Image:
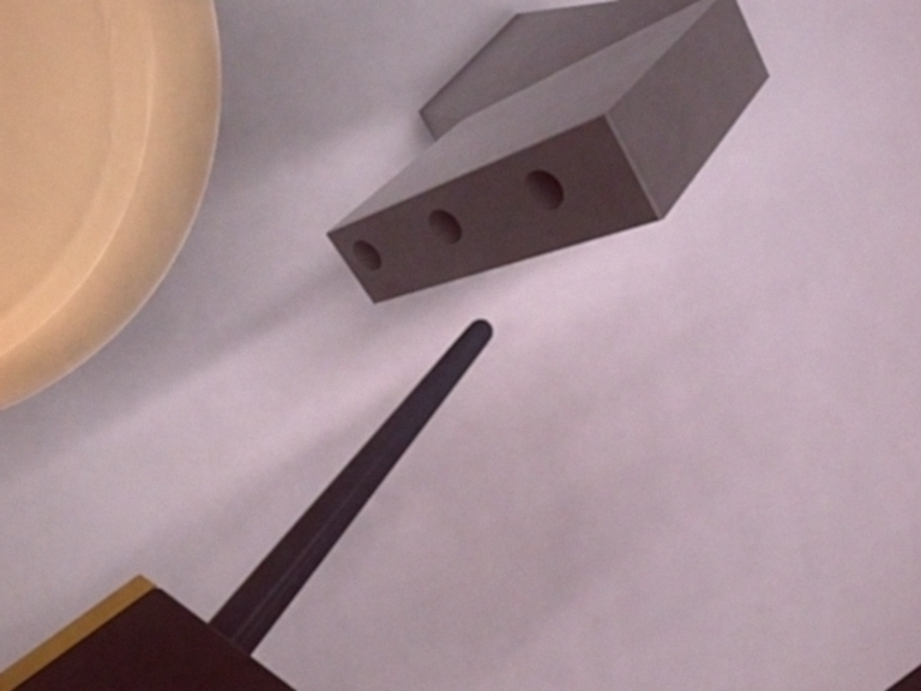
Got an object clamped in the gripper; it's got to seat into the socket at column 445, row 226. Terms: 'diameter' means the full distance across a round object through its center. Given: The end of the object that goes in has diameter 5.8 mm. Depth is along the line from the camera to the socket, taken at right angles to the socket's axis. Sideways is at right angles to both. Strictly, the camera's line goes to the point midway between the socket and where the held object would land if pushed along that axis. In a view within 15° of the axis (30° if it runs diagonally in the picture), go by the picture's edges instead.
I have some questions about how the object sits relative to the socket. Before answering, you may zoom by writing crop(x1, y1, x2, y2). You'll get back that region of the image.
crop(330, 180, 620, 470)
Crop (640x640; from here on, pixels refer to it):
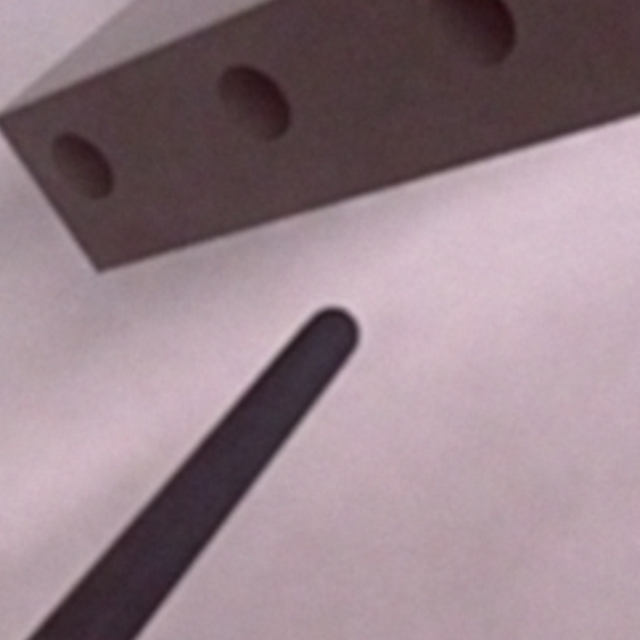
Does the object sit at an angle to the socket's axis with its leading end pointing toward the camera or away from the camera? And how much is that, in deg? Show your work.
If it were straight, the object would be seen about 51° from end-on
It's seen about 55° from end-on
Its back end leans 55 - 51 = 4° away from the camera, so its leading end points toward the camera
Answer: toward, 4°
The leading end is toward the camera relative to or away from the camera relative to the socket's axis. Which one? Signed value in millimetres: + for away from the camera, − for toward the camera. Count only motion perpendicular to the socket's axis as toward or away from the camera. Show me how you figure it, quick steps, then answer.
Leading end at [346, 317], socket at [254, 103]
Gap along the axis ≈ 0.6 mm
Pushed straight in, it lands at [350, 313]
Its miss has a component of 85.1 px away from the camera
Scale that way ≈ 8.65 px/mm
Offset = 85.1 / 8.65 = 9.8 mm
Answer: 9.8
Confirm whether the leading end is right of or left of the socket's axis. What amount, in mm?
right, 16.2 mm
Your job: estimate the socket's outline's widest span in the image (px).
88 px
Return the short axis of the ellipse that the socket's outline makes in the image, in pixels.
59 px
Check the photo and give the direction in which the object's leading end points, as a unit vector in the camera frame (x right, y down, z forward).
[0.54, -0.65, 0.54]
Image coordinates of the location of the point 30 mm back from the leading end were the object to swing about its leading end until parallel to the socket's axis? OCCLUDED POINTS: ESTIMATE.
[123, 574]
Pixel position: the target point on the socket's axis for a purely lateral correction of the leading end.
[249, 107]
